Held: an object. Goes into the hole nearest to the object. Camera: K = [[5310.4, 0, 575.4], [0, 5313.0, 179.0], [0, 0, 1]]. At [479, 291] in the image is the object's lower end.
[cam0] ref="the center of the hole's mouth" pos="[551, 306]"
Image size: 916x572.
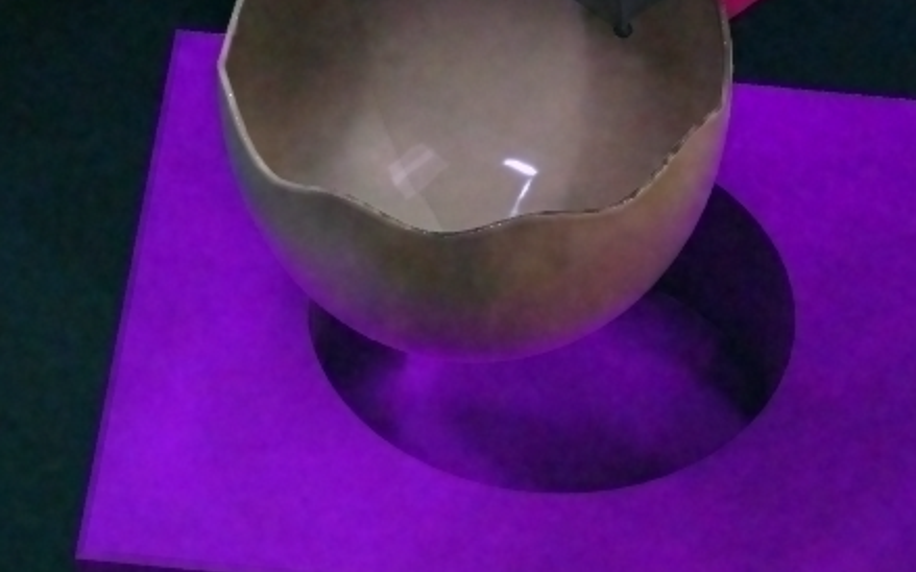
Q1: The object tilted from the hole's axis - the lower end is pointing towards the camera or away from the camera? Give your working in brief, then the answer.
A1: Lower end at [479, 291]
30 mm back along its center line: [474, 45]
If it were straight, that would be at [492, 59]
The difference has a component of 13.6 px away from the camera
At about 8.13 px/mm, that's 13.6 / 8.13 = 1.7 mm
Its back end leans asin(1.7 / 30) = 3° that way, so its lower end points towards the camera
So: towards
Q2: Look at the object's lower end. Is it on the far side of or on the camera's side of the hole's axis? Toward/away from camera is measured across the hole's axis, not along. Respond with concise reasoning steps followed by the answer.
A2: Lower end at [479, 291], hole at [551, 306]
Gap along the axis ≈ 2.2 mm
Pushed straight in, it lands at [478, 307]
Its miss has a component of 6.3 px towards the camera
Scale that way ≈ 8.1 px/mm
Offset = 6.3 / 8.1 = 0.8 mm
So: camera's side
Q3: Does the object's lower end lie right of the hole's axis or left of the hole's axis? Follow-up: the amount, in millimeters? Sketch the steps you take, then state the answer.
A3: Lower end at [479, 291], hole at [551, 306]
Gap along the axis ≈ 2.2 mm
Pushed straight in, it lands at [478, 307]
Its miss has a component of 72.5 px left
Scale that way ≈ 10.94 px/mm
Offset = 72.5 / 10.94 = 6.6 mm
So: 6.6 mm left
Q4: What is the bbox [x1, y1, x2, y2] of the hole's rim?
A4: [307, 131, 795, 492]
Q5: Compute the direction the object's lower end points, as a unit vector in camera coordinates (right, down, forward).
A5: [0.00, 0.73, 0.68]
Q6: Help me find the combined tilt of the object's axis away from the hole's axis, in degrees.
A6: 5
